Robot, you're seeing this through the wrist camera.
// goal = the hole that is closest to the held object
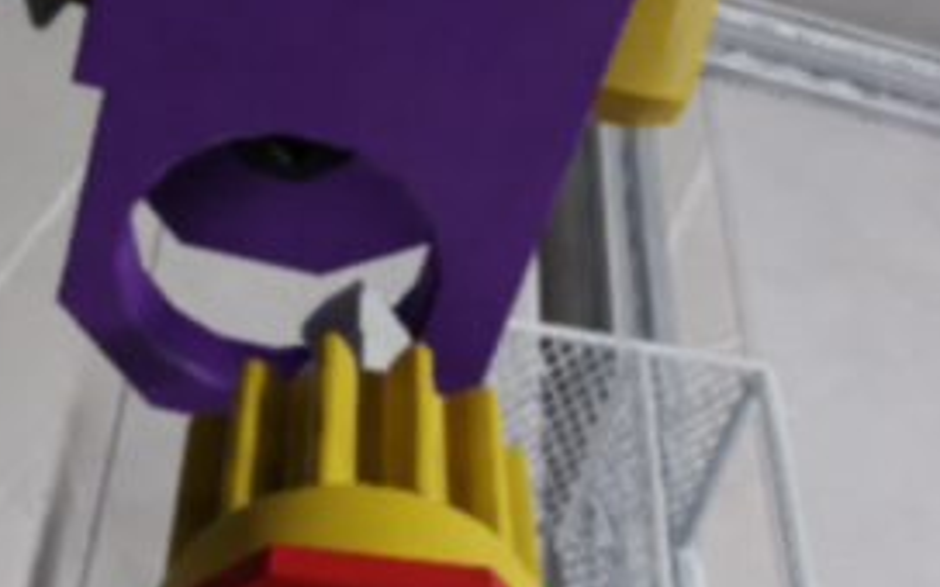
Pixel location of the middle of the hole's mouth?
(291,118)

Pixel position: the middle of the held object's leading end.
(356,305)

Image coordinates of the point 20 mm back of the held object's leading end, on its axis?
(353,451)

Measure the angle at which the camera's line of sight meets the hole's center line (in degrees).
30

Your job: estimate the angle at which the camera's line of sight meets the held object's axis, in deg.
35

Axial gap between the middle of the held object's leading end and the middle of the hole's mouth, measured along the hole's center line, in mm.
32.5 mm

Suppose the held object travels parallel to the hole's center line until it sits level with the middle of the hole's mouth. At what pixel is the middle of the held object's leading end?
(360,122)

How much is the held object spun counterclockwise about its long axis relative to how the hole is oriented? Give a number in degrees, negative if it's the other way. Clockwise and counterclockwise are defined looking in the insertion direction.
-6

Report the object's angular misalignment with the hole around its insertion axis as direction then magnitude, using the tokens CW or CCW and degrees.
CW 6

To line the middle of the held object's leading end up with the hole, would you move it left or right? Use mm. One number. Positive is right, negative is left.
-7.3

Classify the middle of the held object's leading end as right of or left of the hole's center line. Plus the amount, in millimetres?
7.3 mm right

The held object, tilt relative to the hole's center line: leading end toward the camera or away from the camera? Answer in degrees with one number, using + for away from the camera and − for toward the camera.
1
